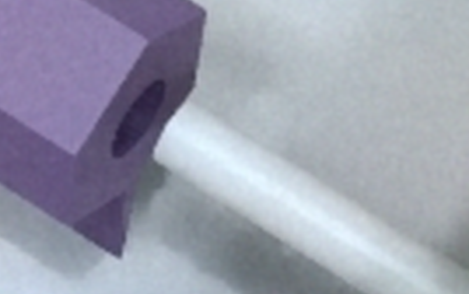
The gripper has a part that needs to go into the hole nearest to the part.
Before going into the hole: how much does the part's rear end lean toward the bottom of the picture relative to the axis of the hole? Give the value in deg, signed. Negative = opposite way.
+1
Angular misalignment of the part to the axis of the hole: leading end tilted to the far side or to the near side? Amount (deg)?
Near side, 2 degrees
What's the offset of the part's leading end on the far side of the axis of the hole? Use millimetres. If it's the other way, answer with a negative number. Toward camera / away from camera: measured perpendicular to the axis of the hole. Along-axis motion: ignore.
-1.4
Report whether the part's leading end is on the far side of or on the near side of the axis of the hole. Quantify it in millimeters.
Near side, 1.4 mm
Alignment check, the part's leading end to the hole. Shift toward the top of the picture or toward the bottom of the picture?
Down
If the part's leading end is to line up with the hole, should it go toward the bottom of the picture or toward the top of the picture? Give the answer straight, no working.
Down
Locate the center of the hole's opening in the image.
(138, 118)
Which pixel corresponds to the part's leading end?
(173, 130)
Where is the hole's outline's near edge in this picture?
(127, 111)
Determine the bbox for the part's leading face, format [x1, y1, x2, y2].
[152, 99, 193, 160]
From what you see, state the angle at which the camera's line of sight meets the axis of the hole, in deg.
73 degrees
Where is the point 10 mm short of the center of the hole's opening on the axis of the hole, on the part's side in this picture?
(215, 166)
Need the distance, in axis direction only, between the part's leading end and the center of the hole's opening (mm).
4.3 mm
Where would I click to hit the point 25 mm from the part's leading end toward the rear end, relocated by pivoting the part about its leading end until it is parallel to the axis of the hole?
(371, 253)
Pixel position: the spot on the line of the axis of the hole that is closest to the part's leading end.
(171, 139)
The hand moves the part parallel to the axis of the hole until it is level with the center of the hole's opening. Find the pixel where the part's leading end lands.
(140, 109)
